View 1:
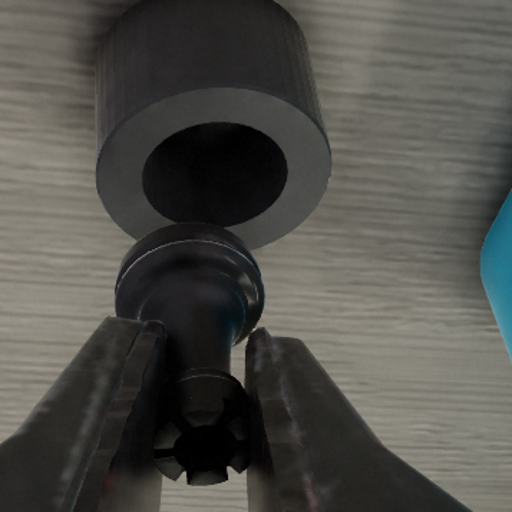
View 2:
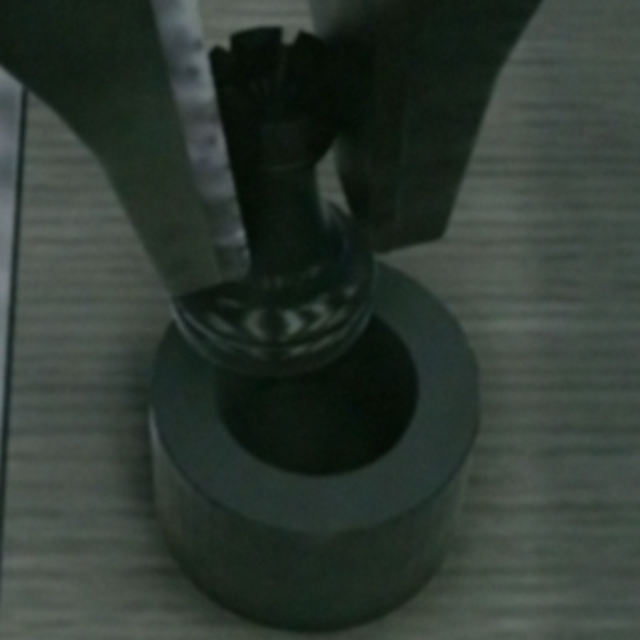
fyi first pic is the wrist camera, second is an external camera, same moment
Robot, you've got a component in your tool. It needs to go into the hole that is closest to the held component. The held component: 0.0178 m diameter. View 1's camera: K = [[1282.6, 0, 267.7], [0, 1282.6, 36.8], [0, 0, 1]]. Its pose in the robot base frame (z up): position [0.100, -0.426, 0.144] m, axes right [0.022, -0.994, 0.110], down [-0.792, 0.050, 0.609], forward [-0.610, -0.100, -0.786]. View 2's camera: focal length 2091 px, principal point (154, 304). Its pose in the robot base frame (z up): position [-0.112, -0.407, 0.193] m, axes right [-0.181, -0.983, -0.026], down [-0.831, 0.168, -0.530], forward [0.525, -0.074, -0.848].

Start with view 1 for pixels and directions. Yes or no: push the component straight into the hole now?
No. Tilt the component's back end 8° away from the viewer, pivoting on its leading end. Shift the component 4.7 mm to the right. Then guide it straight in.
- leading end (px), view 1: (187, 276)
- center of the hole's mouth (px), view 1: (215, 177)
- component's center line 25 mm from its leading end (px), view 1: (203, 432)
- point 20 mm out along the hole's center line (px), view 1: (228, 293)
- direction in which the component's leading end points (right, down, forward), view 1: [-0.12, -0.49, 0.86]
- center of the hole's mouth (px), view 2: (315, 384)
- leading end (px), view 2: (271, 301)
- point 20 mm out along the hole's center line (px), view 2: (324, 268)
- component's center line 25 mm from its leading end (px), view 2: (272, 93)
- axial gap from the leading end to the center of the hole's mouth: 16.6 mm
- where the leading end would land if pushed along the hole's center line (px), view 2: (267, 395)
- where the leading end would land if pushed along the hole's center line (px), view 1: (179, 181)
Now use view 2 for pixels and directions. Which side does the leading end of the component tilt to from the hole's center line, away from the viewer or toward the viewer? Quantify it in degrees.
toward, 8°
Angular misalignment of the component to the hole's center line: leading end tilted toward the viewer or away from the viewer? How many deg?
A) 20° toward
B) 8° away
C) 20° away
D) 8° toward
D
